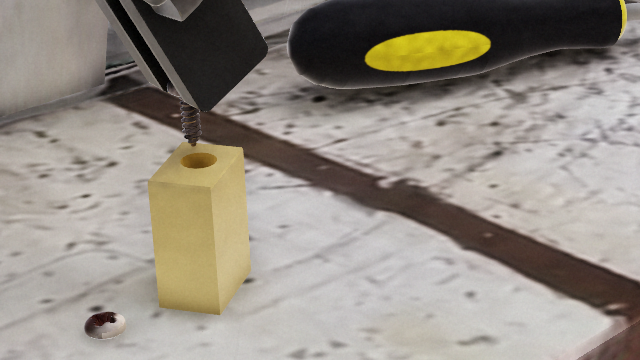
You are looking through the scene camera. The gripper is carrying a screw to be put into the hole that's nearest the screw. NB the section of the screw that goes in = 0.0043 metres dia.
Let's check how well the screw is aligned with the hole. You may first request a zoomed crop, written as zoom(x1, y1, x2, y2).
zoom(140, 90, 240, 190)
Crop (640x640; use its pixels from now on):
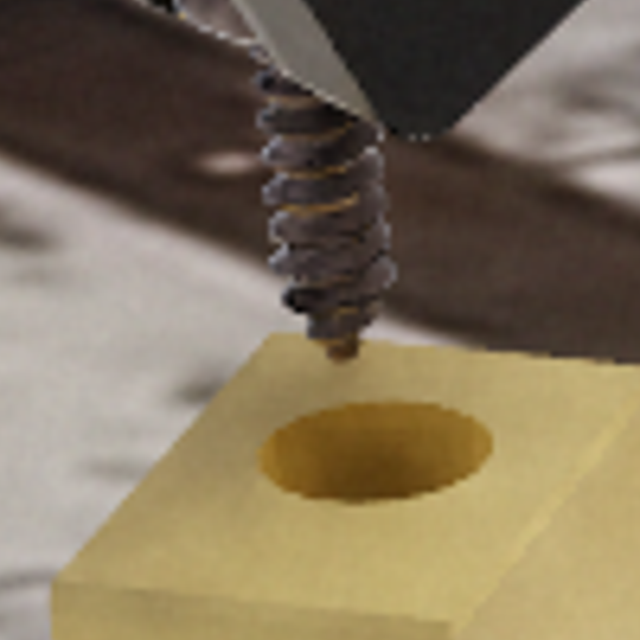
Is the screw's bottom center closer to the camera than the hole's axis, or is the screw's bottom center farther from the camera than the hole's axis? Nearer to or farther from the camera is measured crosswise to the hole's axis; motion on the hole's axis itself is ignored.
Farther
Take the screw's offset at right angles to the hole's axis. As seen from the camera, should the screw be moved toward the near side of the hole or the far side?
near
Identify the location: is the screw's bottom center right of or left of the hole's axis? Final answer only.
Left
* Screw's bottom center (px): [343, 355]
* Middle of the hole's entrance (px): [375, 451]
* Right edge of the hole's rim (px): [494, 442]
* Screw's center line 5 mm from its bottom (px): [332, 228]
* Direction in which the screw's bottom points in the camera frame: [0.04, 0.89, 0.45]
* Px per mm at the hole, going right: 28.6
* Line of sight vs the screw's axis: 65°
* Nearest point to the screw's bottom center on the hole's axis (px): [373, 425]
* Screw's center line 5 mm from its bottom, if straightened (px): [333, 227]
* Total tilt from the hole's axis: 1°
